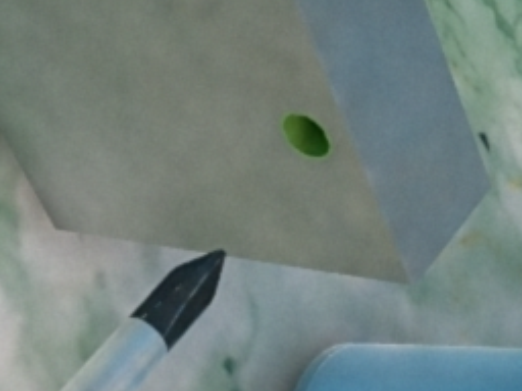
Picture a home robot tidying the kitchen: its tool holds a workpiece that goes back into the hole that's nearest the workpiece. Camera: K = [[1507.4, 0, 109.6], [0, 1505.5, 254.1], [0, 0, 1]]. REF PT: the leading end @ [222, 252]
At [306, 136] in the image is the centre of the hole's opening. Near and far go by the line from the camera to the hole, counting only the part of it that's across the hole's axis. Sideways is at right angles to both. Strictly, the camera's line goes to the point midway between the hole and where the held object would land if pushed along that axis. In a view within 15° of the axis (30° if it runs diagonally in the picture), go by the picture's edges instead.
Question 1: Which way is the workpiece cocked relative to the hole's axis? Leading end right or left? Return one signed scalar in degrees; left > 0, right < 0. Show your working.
Leading end at [222, 252]
10 mm back along its center line: [172, 307]
If it were straight, that would be at [172, 308]
The difference has a component of 0.9 px left
At about 8.82 px/mm, that's 0.9 / 8.82 = 0.1 mm
Its tail end leans asin(0.1 / 10) = 1° that way, so its leading end points right
=> -1
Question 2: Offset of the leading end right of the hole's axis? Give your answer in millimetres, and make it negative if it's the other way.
1.7
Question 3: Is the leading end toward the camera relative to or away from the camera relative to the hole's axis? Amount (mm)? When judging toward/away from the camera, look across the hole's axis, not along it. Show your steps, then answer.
Leading end at [222, 252], hole at [306, 136]
Gap along the axis ≈ 23.0 mm
Pushed straight in, it lands at [327, 132]
Its miss has a component of 16.8 px toward the camera
Scale that way ≈ 4.83 px/mm
Offset = 16.8 / 4.83 = 3.5 mm
=> Toward, 3.5 mm
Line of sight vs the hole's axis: 54°
